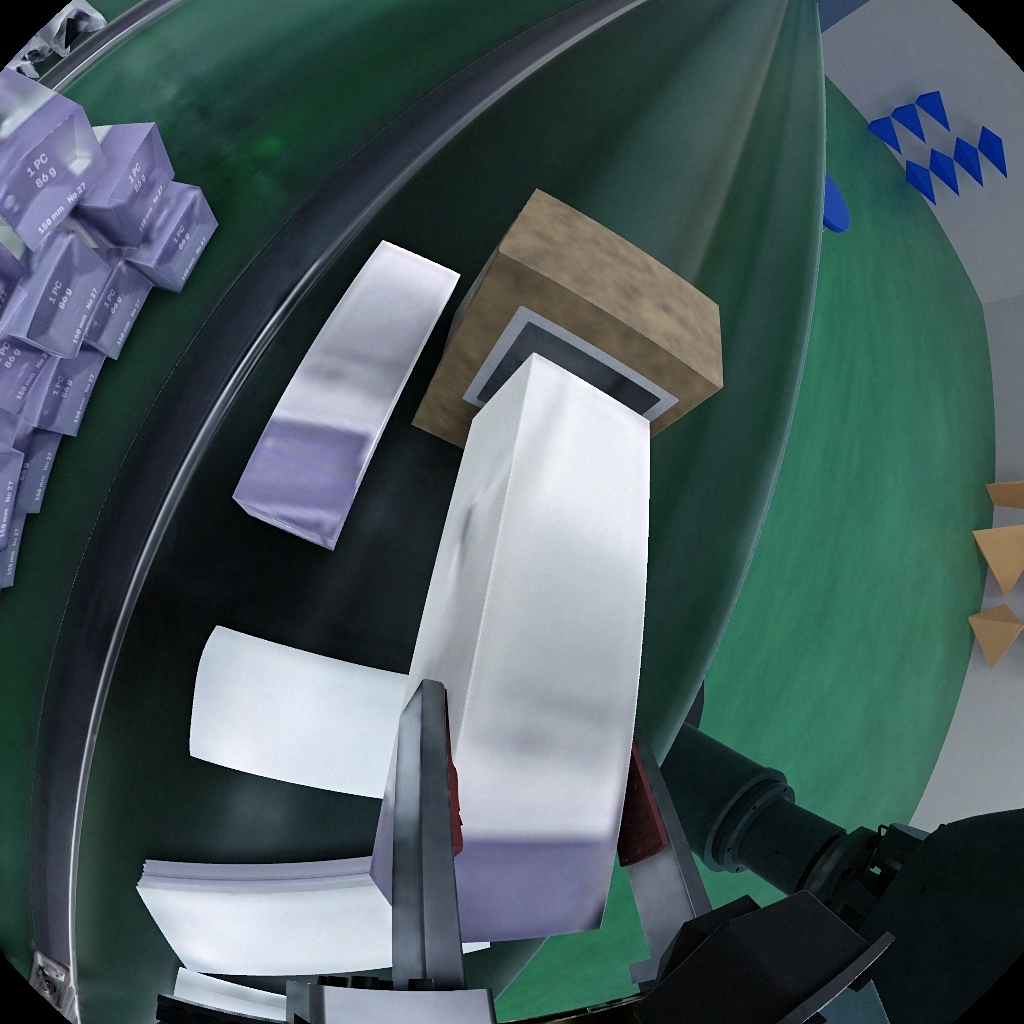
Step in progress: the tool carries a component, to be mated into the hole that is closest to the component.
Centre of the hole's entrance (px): (563, 397)
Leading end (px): (558, 419)
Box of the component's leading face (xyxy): [471, 351, 650, 470]
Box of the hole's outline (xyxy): [476, 320, 661, 456]
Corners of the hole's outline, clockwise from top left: (528, 320), (661, 399), (588, 456), (476, 398)
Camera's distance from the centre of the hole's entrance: 17.4 cm
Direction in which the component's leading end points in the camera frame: [0.16, -0.87, 0.47]
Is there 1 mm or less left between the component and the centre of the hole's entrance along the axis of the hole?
No
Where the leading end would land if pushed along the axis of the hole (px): (563, 401)
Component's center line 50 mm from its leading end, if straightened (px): (523, 542)
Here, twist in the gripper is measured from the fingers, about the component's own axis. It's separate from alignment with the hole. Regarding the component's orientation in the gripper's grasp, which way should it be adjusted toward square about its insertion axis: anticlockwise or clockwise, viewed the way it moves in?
Anticlockwise
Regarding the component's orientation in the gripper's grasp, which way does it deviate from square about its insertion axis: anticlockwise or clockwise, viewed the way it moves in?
Clockwise
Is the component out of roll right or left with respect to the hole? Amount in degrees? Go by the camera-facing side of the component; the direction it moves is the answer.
Right, 5°
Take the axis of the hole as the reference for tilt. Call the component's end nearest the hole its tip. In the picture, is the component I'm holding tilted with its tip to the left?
Yes
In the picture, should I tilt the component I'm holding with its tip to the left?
No
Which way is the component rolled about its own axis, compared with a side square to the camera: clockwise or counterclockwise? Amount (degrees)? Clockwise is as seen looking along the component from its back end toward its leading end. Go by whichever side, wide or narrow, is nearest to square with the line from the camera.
Clockwise, 30°
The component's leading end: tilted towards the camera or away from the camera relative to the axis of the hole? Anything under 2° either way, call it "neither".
neither
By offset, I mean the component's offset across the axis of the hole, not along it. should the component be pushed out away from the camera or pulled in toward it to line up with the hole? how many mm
pulled in toward the camera, 2 mm
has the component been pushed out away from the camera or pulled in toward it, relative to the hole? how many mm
pushed out away from the camera, 2 mm
